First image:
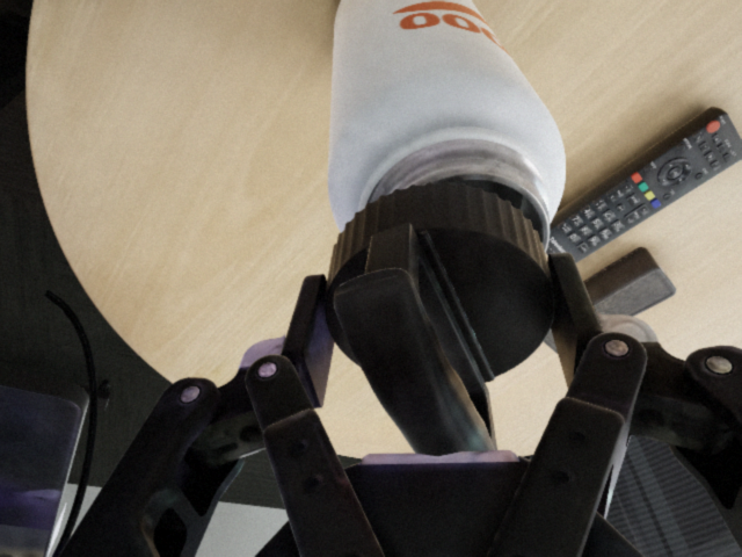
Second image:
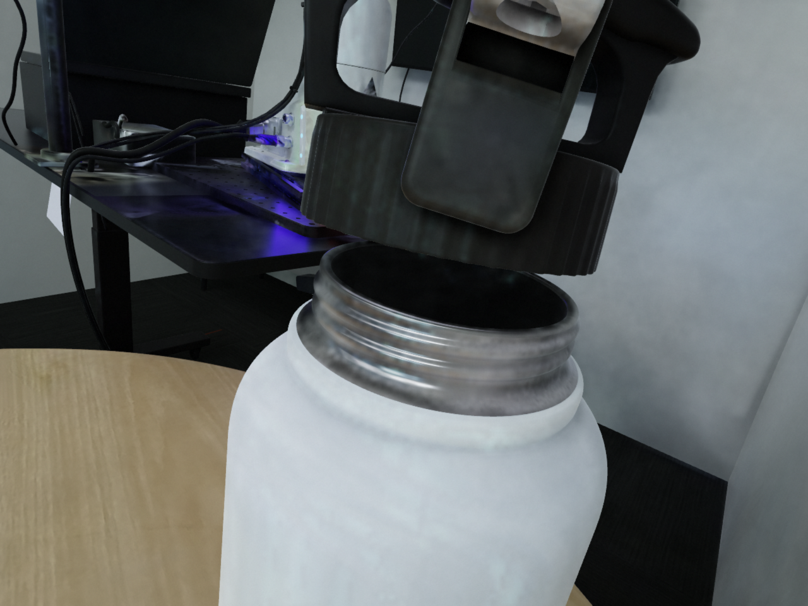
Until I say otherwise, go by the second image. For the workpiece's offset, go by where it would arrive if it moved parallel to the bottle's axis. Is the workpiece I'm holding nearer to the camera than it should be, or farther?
It's farther than it should be.
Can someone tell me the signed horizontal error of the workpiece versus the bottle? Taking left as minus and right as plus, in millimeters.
-2.7 mm
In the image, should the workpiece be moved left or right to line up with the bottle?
Right
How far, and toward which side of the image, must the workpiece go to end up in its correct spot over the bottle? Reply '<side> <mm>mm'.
right 2.7mm
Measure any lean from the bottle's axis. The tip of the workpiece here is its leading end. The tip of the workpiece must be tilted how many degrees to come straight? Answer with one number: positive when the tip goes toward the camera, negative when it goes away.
-6°
